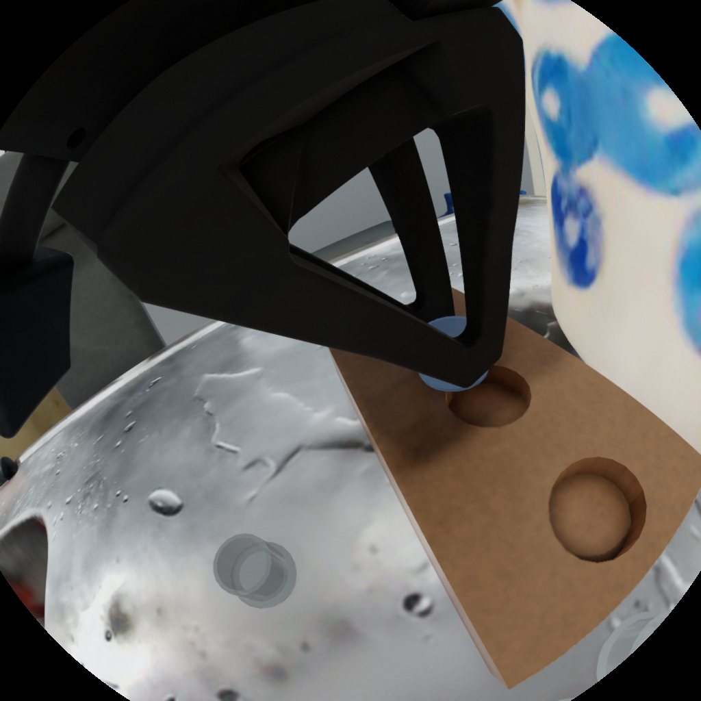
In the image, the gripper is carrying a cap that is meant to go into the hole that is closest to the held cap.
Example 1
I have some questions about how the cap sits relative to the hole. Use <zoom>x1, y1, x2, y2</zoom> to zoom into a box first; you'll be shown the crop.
<zoom>380, 250, 640, 510</zoom>
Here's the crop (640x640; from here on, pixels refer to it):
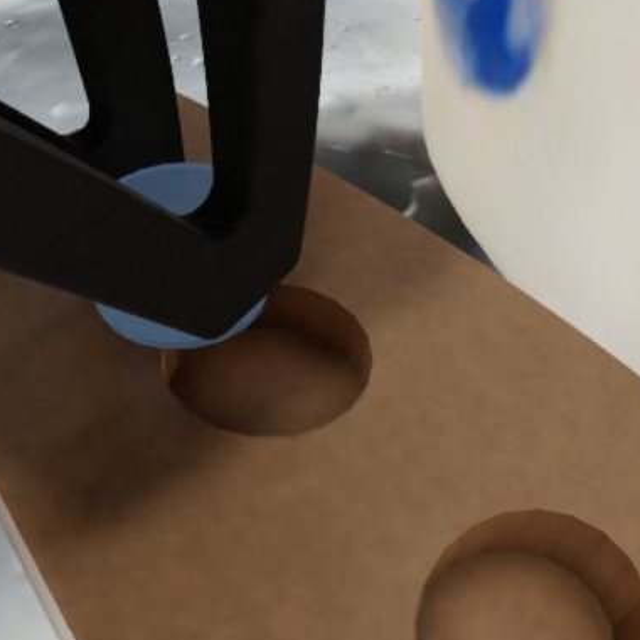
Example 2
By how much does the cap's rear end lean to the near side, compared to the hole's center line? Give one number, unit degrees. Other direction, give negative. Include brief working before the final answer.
If it were straight, the cap would be seen about 51° from end-on
It's seen about 52° from end-on
Its rear end leans 52 - 51 = 1° to the far side, so its bottom points to the near side
Final answer: -1
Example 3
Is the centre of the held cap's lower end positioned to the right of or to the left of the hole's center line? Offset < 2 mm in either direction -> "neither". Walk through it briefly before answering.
Bottom at (182, 289), hole at (267, 351)
Gap along the axis ≈ 0.9 mm
Pushed straight in, it lands at (182, 294)
Its miss has a component of 83.7 px left
Scale that way ≈ 8.07 px/mm
Offset = 83.7 / 8.07 = 10.4 mm
Final answer: left
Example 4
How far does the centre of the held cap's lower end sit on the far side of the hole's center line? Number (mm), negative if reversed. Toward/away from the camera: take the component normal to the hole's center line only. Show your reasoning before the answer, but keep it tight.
Bottom at (182, 289), hole at (267, 351)
Gap along the axis ≈ 0.9 mm
Pushed straight in, it lands at (182, 294)
Its miss has a component of 59.4 px to the far side
Scale that way ≈ 5.54 px/mm
Offset = 59.4 / 5.54 = 10.7 mm
Final answer: 10.7
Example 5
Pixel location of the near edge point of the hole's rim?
(271, 437)
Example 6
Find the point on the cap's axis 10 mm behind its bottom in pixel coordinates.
(176, 223)
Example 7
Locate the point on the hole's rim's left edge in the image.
(160, 354)
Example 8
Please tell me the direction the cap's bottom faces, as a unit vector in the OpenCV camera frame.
[0.28, 0.82, 0.51]
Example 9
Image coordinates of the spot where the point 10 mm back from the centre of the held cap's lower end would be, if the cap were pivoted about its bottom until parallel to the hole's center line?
(177, 224)
